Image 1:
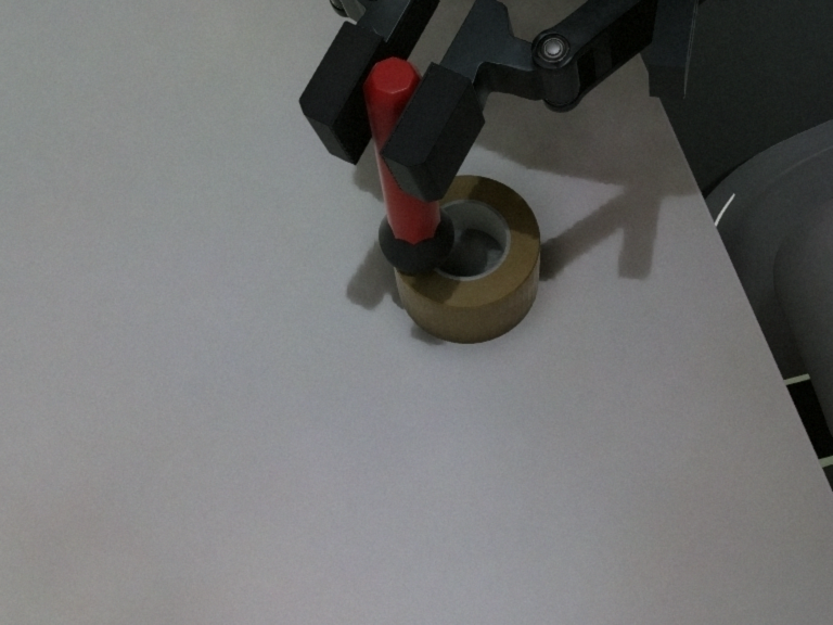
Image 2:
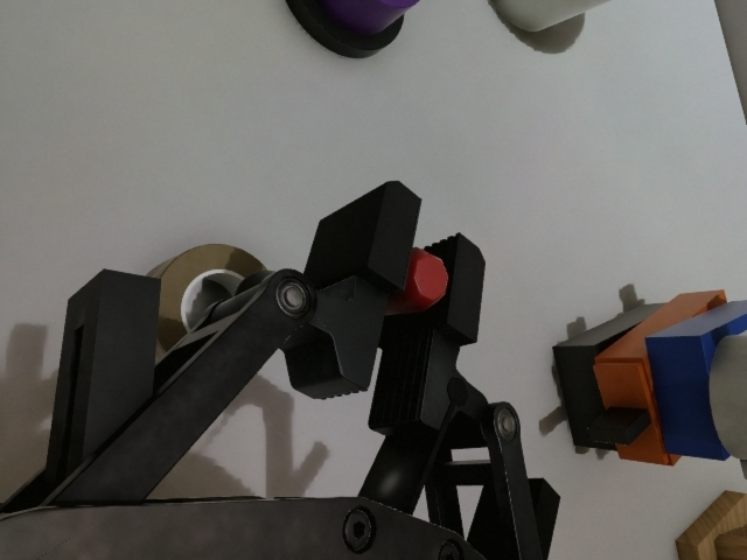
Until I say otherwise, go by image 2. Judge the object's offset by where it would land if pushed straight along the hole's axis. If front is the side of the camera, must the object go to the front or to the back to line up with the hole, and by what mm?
To the front, 10 mm.
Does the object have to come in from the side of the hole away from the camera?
Yes
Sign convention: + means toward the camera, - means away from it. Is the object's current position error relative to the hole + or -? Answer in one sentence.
The error is -.
